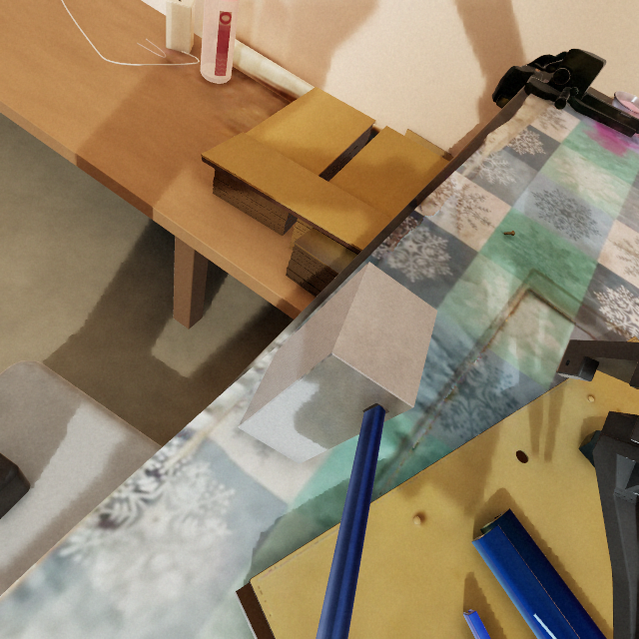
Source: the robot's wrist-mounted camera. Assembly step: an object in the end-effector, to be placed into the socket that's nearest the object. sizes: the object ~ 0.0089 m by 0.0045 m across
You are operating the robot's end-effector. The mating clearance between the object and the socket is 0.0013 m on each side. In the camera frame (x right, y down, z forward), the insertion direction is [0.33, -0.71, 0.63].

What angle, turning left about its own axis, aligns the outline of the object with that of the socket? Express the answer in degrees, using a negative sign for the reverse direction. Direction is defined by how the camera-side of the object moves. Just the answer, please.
11
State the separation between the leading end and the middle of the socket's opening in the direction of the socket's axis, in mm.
3.1 mm
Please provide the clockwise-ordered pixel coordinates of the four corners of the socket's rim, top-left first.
[361, 411], [377, 402], [390, 411], [375, 419]
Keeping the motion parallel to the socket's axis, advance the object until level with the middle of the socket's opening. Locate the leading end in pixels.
[377, 405]
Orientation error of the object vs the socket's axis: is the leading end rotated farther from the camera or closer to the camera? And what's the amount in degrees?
farther, 12°
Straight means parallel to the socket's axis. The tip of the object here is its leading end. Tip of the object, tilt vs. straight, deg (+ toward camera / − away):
-12°
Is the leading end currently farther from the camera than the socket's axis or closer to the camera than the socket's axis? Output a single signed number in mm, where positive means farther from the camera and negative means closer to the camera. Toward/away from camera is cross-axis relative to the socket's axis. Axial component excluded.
-4.5
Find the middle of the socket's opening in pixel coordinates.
[376, 411]
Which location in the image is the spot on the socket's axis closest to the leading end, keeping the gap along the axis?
[374, 417]
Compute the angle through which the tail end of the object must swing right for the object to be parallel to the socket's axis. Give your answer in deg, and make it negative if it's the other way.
-5
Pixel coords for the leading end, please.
[375, 411]
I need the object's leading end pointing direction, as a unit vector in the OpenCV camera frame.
[0.23, -0.58, 0.78]
